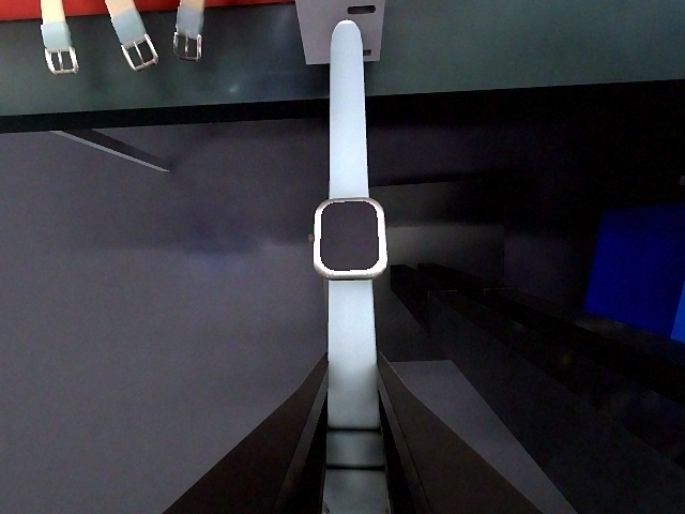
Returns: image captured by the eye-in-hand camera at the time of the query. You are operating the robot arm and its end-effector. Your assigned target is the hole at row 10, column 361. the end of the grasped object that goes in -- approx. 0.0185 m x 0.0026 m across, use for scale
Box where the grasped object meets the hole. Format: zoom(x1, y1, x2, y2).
zoom(300, 0, 420, 120)
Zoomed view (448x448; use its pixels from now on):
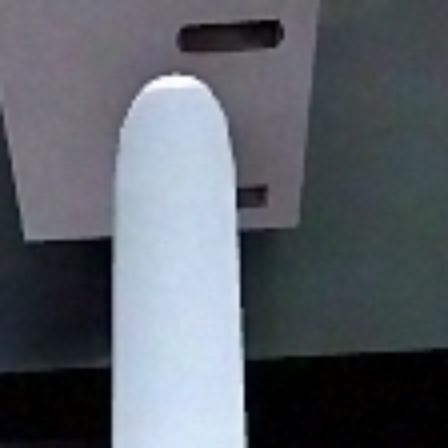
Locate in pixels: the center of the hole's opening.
[230, 37]
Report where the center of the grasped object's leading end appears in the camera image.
[172, 83]
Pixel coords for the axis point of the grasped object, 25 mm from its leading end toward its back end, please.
[174, 184]
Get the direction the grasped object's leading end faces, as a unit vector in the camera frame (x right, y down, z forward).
[-0.01, -0.97, 0.25]
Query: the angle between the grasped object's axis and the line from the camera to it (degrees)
28
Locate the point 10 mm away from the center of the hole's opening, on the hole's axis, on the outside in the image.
[231, 70]
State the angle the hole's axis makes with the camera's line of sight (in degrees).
23
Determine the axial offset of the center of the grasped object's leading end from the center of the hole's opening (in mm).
13.0
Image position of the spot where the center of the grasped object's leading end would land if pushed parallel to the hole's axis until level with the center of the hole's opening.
[172, 41]
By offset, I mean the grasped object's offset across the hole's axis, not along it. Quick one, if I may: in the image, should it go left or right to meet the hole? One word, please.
right
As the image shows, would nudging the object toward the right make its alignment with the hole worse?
No
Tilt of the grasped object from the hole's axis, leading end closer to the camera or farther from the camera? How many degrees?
4° closer
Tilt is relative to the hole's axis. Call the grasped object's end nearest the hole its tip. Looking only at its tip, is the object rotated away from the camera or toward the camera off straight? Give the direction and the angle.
Toward the camera, 4°
